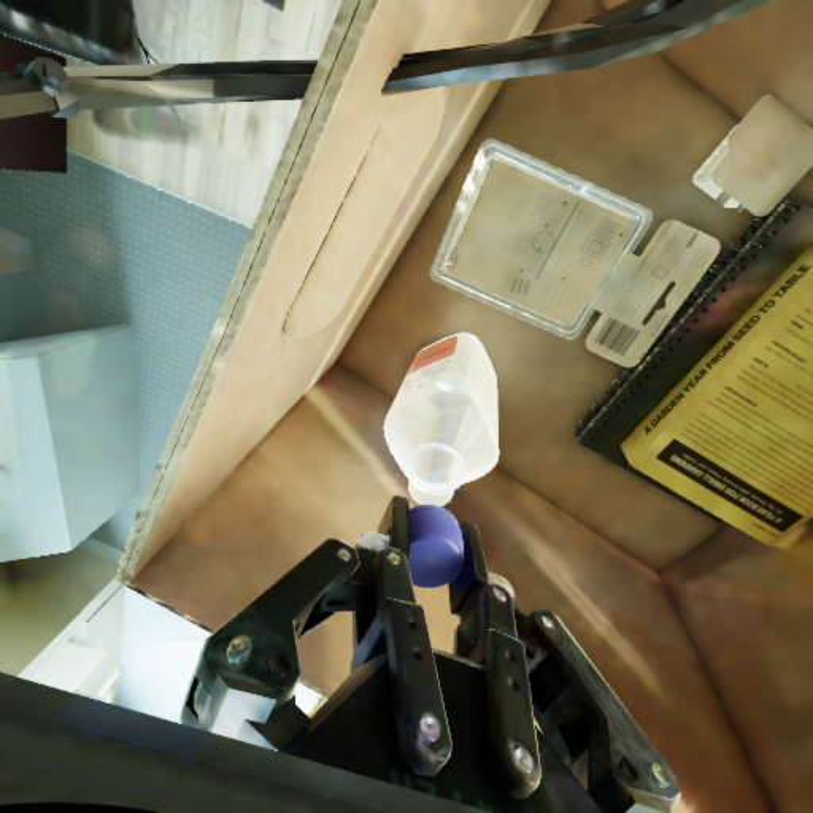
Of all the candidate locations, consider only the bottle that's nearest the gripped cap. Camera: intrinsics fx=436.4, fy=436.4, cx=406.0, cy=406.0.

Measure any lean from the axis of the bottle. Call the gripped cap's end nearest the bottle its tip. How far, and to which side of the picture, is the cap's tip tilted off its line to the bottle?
9° to the left
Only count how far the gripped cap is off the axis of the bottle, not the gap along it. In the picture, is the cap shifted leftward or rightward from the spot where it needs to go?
It's shifted rightward.
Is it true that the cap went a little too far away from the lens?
Yes
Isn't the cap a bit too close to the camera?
No
